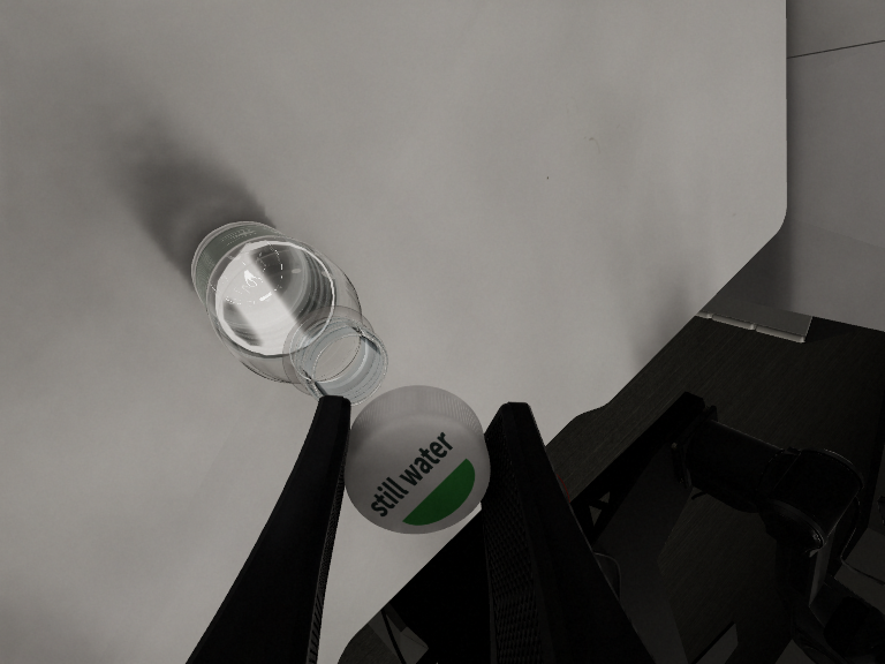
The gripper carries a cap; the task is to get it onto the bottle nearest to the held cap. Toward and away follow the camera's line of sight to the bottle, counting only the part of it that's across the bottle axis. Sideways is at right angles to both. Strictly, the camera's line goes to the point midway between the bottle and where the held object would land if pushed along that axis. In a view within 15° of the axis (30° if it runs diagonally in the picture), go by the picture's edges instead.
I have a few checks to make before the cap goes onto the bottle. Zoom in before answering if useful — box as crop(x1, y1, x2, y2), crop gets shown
crop(290, 270, 580, 560)
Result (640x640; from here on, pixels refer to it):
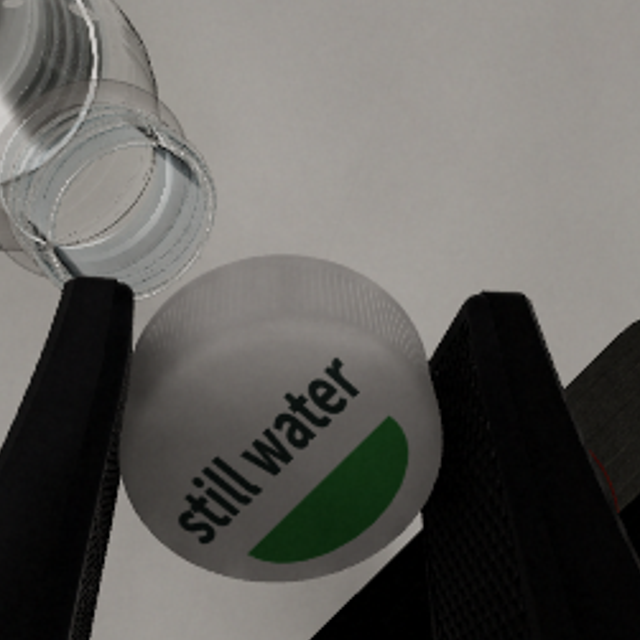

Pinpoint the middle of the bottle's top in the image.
(134, 223)

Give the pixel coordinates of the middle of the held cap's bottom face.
(279, 386)

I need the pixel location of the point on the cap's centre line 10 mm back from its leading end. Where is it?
(282, 447)

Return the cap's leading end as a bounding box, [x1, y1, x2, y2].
[128, 254, 427, 506]

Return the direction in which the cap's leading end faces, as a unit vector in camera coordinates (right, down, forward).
[-0.08, -0.35, 0.93]

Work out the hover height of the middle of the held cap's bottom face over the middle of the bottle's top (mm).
42 mm

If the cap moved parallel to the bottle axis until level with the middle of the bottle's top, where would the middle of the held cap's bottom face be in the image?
(133, 240)

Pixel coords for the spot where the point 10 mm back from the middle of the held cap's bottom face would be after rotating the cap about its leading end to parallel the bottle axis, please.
(329, 436)

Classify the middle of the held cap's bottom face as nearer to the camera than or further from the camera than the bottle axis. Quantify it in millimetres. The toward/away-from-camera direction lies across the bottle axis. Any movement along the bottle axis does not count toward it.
Further, 2 mm

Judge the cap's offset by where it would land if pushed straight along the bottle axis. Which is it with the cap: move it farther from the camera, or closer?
Move it closer to the camera, 2 mm.

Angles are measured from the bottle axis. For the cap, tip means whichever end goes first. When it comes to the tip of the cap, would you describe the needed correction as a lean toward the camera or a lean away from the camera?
Toward

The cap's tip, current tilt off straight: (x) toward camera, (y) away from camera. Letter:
y

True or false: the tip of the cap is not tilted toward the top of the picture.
False
